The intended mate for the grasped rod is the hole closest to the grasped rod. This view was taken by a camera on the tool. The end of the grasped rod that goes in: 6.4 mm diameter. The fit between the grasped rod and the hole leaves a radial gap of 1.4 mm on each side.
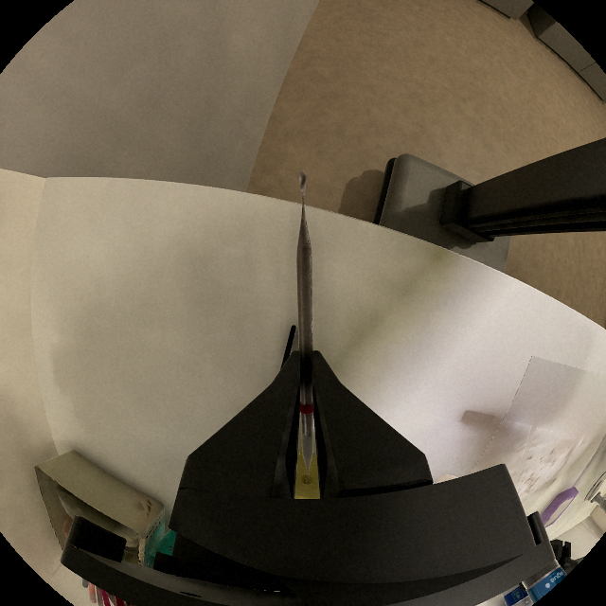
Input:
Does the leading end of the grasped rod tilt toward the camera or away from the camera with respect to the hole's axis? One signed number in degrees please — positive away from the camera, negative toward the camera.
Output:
11
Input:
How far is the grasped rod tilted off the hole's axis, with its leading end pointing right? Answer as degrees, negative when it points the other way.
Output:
12
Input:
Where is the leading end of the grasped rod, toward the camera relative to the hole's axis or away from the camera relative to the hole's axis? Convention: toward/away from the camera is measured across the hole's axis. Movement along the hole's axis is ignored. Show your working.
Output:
Leading end at (308, 483), hole at (306, 479)
Gap along the axis ≈ 3.0 mm
Pushed straight in, it lands at (306, 485)
Its miss has a component of 5.9 px toward the camera
Scale that way ≈ 1.01 px/mm
Offset = 5.9 / 1.01 = 5.8 mm
Answer: Toward
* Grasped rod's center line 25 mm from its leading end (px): (307, 461)
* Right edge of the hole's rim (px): (313, 481)
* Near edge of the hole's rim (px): (305, 483)
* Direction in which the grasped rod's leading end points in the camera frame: [0.02, 0.96, 0.29]
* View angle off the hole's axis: 44°
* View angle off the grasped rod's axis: 34°
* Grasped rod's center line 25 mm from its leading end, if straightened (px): (318, 458)
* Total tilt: 17°
